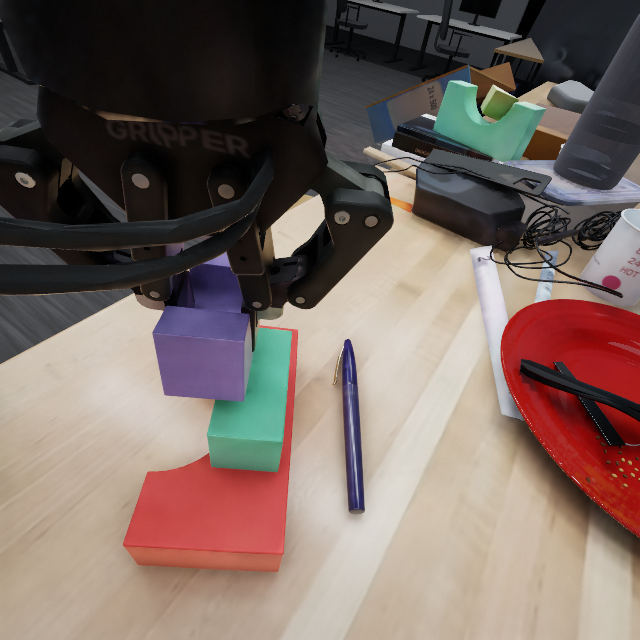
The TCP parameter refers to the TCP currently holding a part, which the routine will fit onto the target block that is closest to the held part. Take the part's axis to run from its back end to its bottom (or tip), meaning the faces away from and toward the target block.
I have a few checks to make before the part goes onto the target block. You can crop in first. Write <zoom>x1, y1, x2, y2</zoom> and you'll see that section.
<zoom>40, 220, 350, 530</zoom>
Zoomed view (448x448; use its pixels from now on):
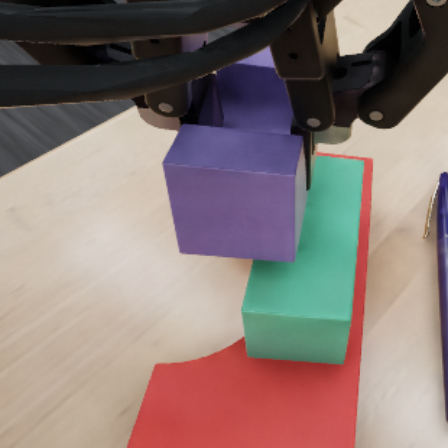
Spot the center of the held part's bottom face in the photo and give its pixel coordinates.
[260, 181]
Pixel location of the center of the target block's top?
[311, 224]
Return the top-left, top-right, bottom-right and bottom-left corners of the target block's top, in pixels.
[278, 149], [365, 158], [353, 320], [239, 312]
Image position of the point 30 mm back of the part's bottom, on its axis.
[258, 117]
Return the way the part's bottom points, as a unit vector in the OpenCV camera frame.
[-0.14, 0.78, 0.61]
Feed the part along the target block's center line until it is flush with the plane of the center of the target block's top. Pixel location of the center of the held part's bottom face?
[261, 196]
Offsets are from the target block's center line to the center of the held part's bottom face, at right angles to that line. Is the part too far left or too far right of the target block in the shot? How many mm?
Left, 18.6 mm
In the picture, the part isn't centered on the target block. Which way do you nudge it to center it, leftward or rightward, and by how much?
Rightward, 18.6 mm
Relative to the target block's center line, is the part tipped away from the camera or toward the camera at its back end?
away
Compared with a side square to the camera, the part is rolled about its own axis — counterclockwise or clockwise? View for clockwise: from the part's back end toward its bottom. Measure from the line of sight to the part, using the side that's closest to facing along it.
clockwise
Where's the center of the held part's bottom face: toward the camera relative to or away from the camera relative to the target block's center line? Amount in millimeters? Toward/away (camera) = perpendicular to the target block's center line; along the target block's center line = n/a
away, 14.6 mm
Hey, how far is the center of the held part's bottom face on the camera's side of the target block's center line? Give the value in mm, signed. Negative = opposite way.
-14.6
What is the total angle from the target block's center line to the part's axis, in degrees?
6°
